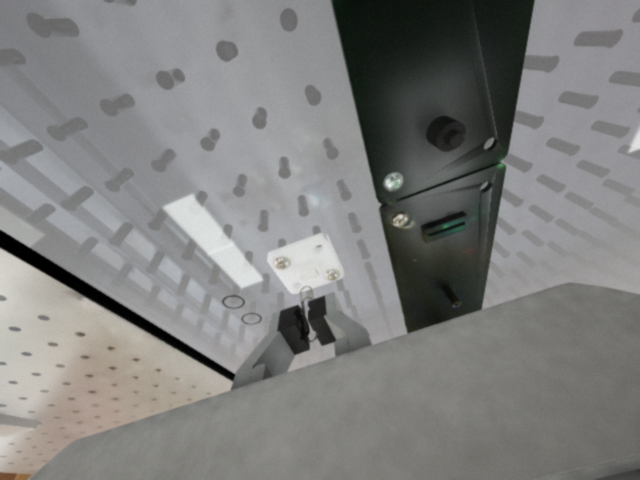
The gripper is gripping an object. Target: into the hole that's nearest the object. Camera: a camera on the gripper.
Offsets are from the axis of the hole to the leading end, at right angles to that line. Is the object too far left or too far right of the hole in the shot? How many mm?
Left, 3 mm

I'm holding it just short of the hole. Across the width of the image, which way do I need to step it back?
To the right.

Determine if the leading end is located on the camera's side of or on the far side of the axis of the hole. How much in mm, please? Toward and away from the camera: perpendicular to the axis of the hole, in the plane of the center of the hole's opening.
0 mm

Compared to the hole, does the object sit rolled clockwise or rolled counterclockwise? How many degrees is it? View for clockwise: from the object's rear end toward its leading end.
Can't tell exactly from this view: probably between 17.0° clockwise and 12.0° counterclockwise. A closer look or another angle would help.

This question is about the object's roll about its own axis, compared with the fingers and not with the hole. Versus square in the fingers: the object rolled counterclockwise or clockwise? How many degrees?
Can't tell exactly from this view: probably between 13.0° clockwise and 15.0° counterclockwise. I'd look again from closer, or from another side.
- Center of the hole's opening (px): (309, 275)
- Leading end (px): (305, 286)
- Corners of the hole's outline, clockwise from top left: (301, 277), (315, 272), (317, 274), (302, 279)
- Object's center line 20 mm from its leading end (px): (309, 315)
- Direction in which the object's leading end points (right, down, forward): [-0.16, -0.65, 0.75]
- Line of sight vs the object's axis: 51.7°
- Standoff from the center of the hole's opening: 8 mm
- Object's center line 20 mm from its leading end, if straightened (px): (308, 315)
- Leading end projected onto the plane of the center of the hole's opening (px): (304, 276)
